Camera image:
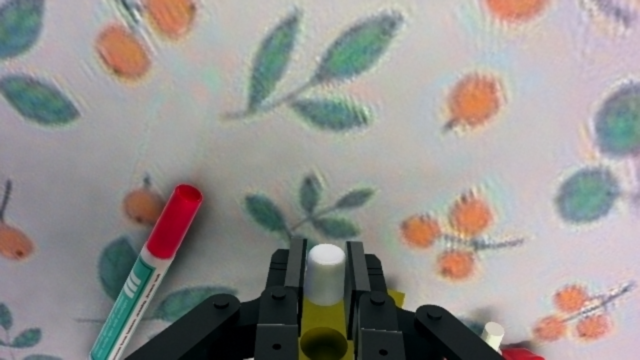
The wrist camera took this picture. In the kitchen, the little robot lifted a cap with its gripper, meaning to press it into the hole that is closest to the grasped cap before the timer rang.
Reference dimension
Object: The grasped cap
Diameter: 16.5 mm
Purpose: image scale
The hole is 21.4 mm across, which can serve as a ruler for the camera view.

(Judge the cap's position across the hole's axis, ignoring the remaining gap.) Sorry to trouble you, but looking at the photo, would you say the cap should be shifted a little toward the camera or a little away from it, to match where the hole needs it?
away
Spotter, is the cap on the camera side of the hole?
Yes
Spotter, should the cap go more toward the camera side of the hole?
No
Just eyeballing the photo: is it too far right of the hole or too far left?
It's too far left.
